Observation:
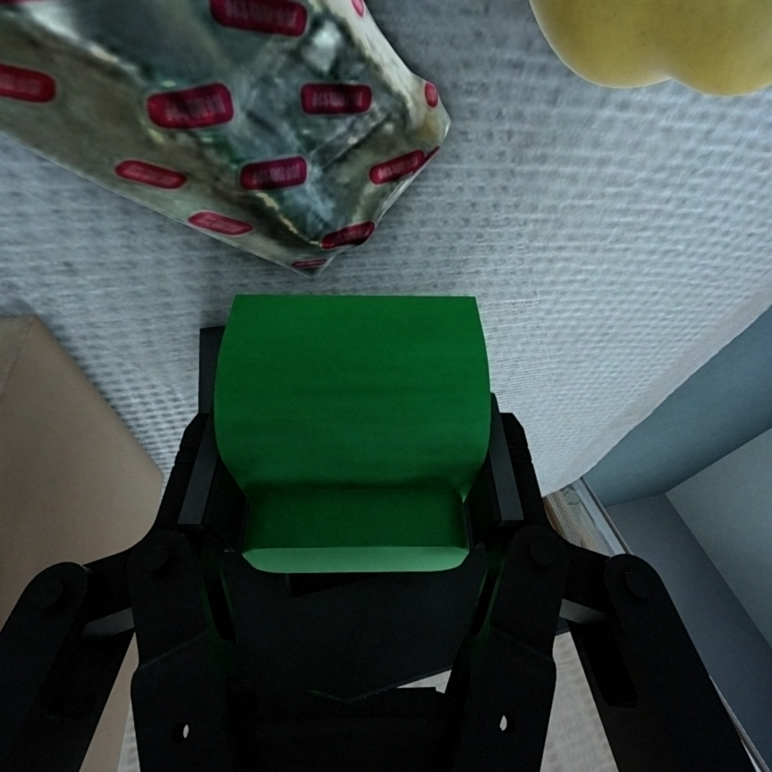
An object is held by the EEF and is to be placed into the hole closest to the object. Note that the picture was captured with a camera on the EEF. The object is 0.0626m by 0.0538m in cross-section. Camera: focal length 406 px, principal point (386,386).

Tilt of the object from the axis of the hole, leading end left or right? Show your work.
Leading end at (360,488)
50 mm back along its center line: (355,409)
If it were straight, that would be at (363,407)
The difference has a component of 7.7 px left
At about 4.05 px/mm, that's 7.7 / 4.05 = 1.9 mm
Its rear end leans asin(1.9 / 50) = 2° that way, so its leading end points right
Answer: Right

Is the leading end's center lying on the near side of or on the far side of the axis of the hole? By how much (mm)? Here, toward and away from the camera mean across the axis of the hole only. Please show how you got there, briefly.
Leading end at (360,488), hole at (359,502)
Gap along the axis ≈ 21.4 mm
Pushed straight in, it lands at (359,510)
Its miss has a component of 7.9 px to the near side
Scale that way ≈ 2.5 px/mm
Offset = 7.9 / 2.5 = 3.2 mm
Answer: Near side, 3.2 mm

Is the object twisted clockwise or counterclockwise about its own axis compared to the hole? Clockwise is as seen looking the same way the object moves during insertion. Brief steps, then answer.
Across its leading end, its midline runs from (269,489) to (450,487)
Matched to the hole, that would run from (268,510) to (445,468)
So it's rolled about 13° clockwise
Answer: Clockwise

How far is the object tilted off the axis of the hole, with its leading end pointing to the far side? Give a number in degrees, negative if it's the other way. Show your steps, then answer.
If it were straight, the object would be seen about 23° from end-on
It's seen about 22° from end-on
Its rear end leans 23 - 22 = 1° to the near side, so its leading end points to the far side
Answer: 1

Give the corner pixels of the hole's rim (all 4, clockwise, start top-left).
(271,457), (416,429), (459,553), (285,599)

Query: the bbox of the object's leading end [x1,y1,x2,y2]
[264, 421, 452, 573]

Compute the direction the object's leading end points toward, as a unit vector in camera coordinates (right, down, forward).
[-0.03, 0.59, 0.81]
